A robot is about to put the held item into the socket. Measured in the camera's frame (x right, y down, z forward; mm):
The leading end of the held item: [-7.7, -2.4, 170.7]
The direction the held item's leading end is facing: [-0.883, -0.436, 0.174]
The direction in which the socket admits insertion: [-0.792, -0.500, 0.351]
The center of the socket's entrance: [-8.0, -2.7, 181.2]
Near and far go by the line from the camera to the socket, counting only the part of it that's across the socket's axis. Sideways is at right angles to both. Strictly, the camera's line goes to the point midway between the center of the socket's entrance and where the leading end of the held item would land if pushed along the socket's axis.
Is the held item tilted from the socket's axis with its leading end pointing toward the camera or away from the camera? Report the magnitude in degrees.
Toward, 10°
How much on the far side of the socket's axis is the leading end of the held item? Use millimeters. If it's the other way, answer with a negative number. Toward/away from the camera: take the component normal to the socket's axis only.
-9.7
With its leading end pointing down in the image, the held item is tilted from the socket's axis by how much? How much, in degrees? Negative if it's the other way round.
6
